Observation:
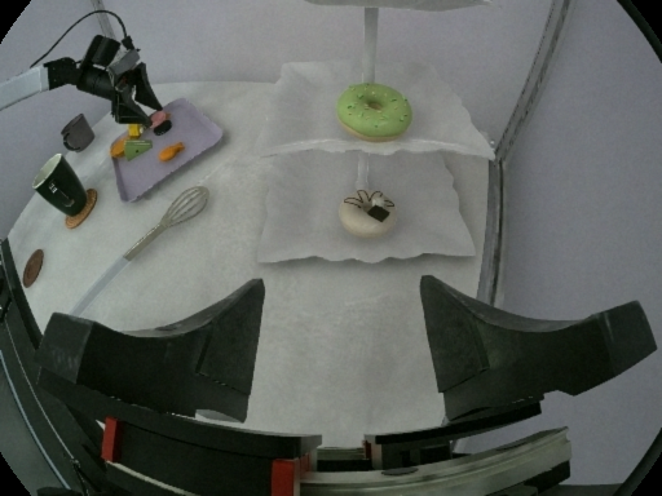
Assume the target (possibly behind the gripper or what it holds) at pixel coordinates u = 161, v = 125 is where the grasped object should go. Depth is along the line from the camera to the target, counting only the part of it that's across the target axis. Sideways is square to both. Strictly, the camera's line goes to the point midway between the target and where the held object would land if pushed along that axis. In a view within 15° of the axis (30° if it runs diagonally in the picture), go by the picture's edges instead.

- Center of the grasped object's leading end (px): (157,121)
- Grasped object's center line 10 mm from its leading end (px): (155,117)
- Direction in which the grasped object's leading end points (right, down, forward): [0.05, 0.39, 0.92]

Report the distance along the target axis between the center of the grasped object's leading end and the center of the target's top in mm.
Unclear from this far: probably 0 to 61 mm. A closer look would help.
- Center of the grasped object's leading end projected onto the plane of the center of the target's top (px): (160,125)
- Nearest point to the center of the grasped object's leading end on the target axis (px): (159,120)
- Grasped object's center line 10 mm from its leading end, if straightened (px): (156,117)

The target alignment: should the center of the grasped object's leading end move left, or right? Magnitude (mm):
Hard to tell from this view: somewhere between 1.0 mm right and 14.0 mm right. I'd look again from closer, or from another side.
